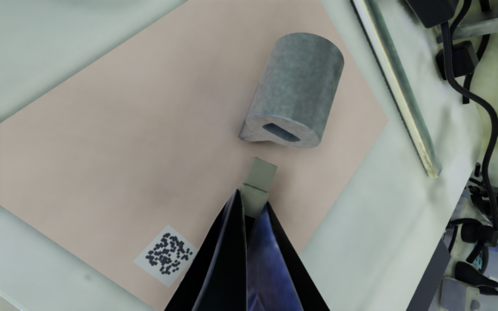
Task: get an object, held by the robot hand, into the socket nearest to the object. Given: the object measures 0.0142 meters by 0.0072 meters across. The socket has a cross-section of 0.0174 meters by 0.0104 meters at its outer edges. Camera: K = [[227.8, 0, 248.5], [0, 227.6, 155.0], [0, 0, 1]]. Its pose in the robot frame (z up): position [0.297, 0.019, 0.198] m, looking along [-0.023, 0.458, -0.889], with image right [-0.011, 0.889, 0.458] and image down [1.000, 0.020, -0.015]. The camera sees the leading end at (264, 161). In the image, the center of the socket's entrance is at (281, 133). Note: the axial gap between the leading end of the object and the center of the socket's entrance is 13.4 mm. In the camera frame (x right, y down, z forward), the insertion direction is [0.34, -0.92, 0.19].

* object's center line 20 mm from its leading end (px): (248, 204)
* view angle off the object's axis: 84°
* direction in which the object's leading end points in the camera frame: [0.36, -0.93, 0.10]
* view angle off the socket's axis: 71°
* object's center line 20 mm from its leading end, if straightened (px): (249, 205)
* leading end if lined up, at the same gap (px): (271, 162)
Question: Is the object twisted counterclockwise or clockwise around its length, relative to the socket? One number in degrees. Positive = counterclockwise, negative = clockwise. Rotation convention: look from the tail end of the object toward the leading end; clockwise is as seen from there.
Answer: 2
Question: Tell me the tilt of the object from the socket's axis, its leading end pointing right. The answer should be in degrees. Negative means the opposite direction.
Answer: 2
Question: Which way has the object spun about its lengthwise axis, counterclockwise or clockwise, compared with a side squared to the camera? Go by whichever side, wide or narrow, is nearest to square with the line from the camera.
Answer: clockwise
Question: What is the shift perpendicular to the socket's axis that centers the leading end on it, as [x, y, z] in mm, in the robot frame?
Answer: [0.3, 0.9, 4.1]
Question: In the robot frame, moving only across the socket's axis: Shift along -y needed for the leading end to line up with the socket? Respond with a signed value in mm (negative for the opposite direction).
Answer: -1
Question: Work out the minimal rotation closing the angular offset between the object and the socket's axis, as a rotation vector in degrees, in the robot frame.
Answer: [-2, -5, -1]
